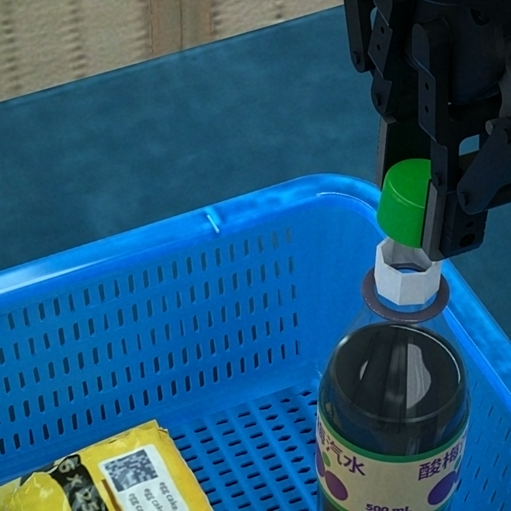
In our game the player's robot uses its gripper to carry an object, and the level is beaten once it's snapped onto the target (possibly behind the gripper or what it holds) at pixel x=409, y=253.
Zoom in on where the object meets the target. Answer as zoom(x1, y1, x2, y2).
zoom(340, 180, 490, 330)
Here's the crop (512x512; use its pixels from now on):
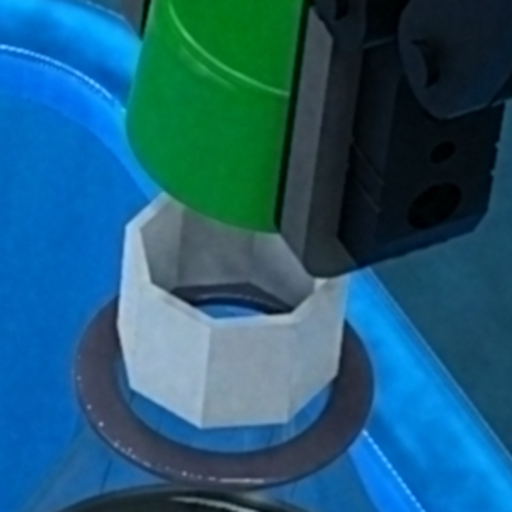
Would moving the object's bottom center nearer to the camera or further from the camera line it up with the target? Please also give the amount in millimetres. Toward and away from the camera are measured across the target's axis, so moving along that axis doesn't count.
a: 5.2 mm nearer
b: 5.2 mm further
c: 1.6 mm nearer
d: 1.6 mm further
a
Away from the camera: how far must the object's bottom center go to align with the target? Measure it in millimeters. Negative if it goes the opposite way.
-5.2
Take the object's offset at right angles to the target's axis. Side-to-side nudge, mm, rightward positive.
-1.4 mm
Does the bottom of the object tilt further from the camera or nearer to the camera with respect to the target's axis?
Nearer
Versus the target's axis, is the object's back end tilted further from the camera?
Yes
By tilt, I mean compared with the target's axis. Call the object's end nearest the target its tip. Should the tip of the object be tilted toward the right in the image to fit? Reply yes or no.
yes
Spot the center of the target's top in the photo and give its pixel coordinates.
(236, 250)
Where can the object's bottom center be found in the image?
(261, 141)
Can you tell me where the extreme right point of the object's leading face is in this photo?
(397, 167)
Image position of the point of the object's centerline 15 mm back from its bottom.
(287, 37)
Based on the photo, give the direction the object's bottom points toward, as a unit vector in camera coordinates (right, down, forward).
[-0.14, 0.74, 0.66]
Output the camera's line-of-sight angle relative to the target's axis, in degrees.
45 deg
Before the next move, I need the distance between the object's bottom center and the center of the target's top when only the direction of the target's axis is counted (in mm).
12.0 mm
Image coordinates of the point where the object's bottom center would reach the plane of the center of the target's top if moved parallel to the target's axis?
(253, 218)
